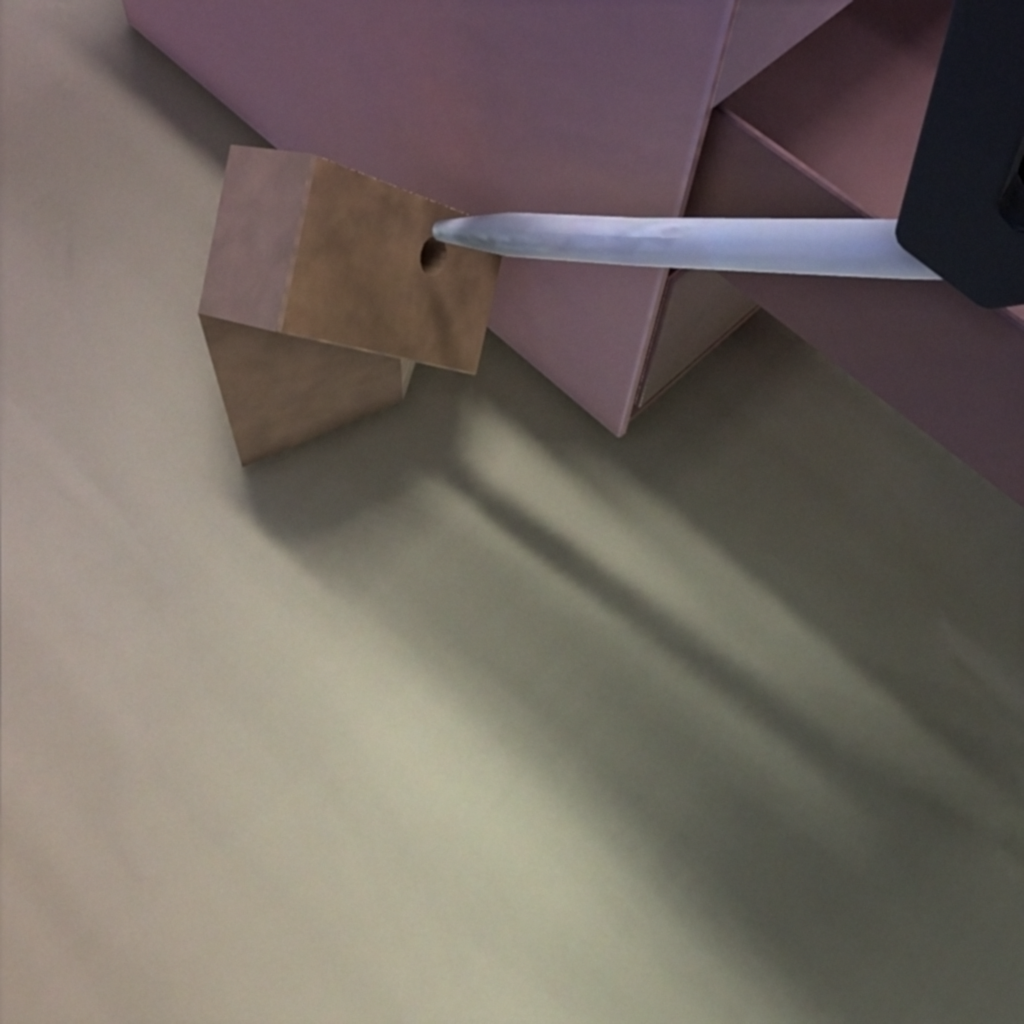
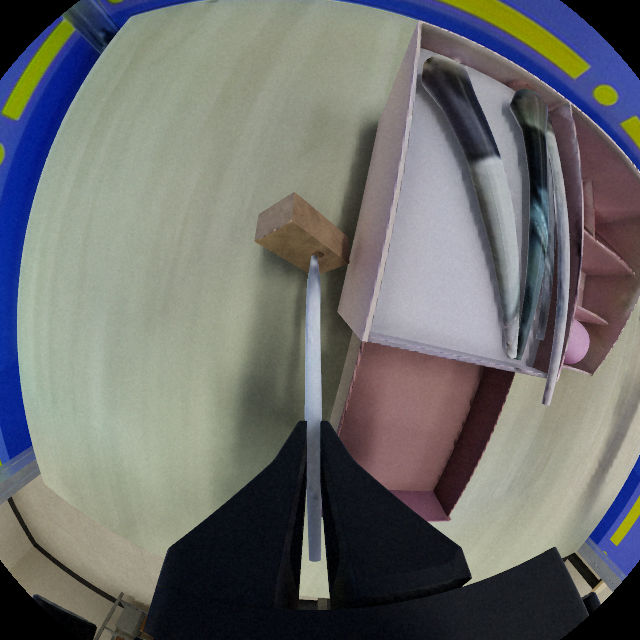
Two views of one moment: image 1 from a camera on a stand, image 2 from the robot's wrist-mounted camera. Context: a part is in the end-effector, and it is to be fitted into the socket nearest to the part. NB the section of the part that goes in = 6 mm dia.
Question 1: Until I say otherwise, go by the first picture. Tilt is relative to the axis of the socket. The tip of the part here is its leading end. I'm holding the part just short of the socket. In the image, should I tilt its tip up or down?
Up
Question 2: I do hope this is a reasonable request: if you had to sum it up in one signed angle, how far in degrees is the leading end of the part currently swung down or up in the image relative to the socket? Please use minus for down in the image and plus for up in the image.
-4°
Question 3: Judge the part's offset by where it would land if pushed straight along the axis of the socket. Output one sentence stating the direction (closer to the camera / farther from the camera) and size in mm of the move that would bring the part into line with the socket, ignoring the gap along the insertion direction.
Move it 6.9 mm farther from the camera.
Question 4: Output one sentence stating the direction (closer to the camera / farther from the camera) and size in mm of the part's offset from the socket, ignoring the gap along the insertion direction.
The part is 6.9 mm closer to the camera.
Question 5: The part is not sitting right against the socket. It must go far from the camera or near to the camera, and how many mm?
Far from the camera, by 6.9 mm.
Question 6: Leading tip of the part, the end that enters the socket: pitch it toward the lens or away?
Toward the lens
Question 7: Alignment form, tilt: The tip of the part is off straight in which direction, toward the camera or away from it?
The tip is off straight by 4° away from the camera.
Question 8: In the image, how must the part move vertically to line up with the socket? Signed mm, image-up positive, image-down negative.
-4.3 mm
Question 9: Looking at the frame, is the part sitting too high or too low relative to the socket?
Too high
